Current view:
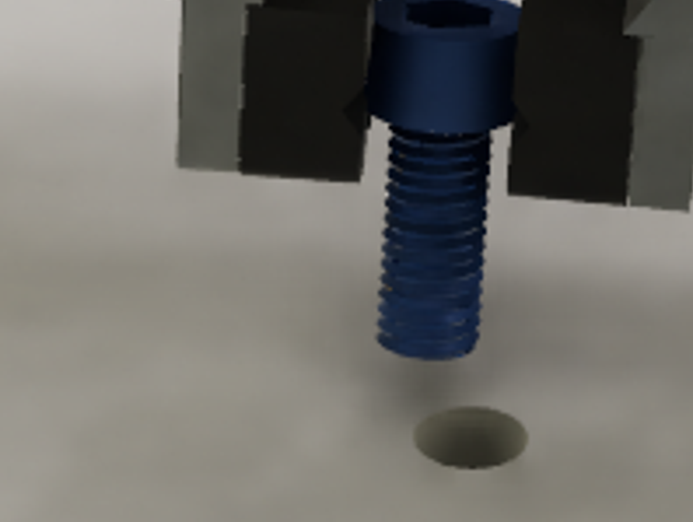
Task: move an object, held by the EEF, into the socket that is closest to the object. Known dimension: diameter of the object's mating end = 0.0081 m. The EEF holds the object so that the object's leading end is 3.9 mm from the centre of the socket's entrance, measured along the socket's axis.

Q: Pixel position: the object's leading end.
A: (427, 343)

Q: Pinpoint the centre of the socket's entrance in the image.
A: (470, 436)

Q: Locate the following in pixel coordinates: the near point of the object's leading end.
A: (426, 362)

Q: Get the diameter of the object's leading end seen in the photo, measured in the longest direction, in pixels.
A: 105

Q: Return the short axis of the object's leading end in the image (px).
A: 38

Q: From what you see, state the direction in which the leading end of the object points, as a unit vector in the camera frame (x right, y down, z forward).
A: [-0.03, 0.91, 0.42]

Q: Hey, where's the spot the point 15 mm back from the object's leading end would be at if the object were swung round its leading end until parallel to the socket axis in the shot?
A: (432, 181)

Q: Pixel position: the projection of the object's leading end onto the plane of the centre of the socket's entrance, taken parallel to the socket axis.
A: (426, 385)

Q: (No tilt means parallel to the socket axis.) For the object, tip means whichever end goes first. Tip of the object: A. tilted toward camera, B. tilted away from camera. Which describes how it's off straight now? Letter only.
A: A

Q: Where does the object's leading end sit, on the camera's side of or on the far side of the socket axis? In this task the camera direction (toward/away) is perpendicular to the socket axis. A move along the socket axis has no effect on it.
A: Far side

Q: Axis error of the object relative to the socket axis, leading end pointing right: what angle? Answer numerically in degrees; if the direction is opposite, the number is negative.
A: -2

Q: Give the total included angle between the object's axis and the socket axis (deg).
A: 11
